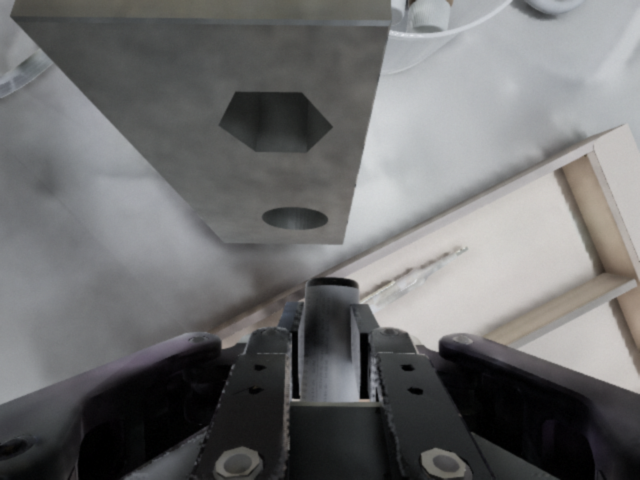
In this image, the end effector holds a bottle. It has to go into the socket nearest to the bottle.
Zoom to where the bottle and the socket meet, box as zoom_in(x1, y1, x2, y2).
zoom_in(220, 170, 530, 480)
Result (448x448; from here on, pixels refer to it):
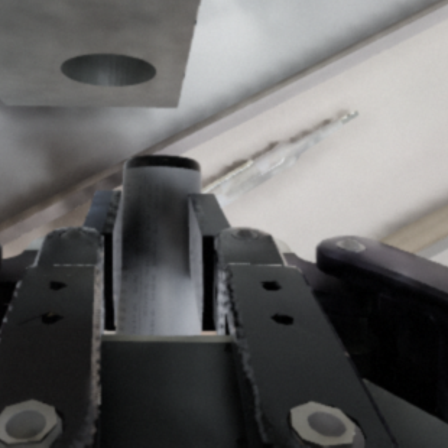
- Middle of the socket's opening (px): [108, 71]
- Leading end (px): [162, 160]
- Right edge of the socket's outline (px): [156, 72]
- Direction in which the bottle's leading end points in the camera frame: [0.04, -0.96, 0.28]
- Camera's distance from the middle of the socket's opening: 15.7 cm
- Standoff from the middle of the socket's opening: 25.8 mm
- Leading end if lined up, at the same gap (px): [105, 154]
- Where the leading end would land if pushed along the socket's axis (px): [163, 80]
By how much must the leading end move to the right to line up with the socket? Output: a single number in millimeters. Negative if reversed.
-17.2
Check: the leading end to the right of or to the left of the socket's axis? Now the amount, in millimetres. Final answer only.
Right, 17.2 mm
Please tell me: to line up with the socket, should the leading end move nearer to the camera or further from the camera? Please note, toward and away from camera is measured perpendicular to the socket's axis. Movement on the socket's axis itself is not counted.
Nearer
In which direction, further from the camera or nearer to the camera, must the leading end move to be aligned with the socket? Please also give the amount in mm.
Nearer, 7.5 mm
